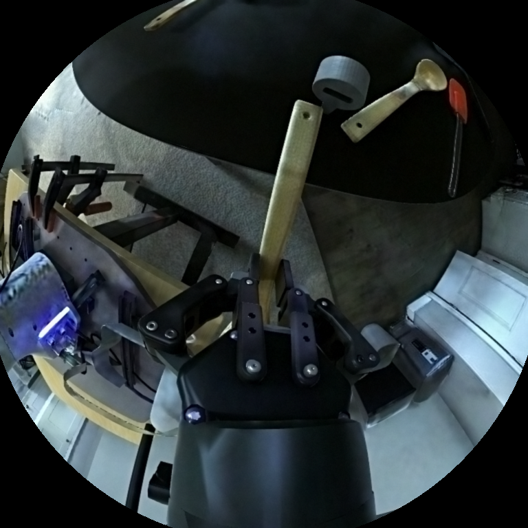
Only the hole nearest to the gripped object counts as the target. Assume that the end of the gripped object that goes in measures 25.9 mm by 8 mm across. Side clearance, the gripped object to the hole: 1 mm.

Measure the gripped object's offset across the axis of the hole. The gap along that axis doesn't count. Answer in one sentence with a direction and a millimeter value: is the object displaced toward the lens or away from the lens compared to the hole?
It is displaced 11 mm away from the lens.

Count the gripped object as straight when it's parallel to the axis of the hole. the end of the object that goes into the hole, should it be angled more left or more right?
right

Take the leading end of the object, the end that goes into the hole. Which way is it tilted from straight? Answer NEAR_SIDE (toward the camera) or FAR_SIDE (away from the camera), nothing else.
FAR_SIDE

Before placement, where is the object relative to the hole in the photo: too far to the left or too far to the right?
It's too far to the left.
